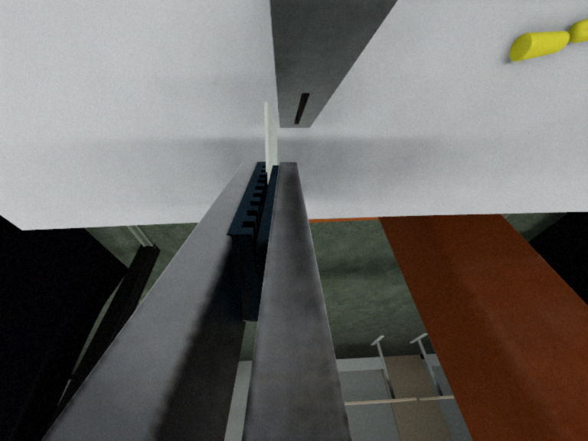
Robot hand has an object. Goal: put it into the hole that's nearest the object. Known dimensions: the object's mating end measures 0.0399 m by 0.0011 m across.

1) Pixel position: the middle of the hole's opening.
(299, 112)

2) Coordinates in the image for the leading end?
(272, 117)

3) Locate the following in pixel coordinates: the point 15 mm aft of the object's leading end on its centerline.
(273, 161)

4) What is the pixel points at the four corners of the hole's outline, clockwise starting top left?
(302, 92), (310, 92), (298, 124), (293, 124)

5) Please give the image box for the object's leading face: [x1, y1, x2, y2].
[264, 102, 276, 126]

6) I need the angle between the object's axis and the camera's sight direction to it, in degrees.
79.6°

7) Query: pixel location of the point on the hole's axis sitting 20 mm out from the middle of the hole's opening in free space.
(300, 172)

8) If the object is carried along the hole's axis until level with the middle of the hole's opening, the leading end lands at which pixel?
(272, 114)

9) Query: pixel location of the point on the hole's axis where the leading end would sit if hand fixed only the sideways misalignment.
(299, 115)

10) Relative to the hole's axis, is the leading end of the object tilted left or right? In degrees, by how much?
right, 1.1°

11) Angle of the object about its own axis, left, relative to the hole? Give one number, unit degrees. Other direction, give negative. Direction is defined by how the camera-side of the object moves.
+2.0

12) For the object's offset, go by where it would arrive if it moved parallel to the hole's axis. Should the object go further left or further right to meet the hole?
right

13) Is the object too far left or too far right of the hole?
left

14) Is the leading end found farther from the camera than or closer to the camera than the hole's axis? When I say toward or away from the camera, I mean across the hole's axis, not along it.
farther

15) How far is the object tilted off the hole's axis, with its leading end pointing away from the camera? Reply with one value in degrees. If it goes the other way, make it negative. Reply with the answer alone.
-1.1

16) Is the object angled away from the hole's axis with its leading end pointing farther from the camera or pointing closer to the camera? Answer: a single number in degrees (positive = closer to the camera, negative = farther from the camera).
+1.1
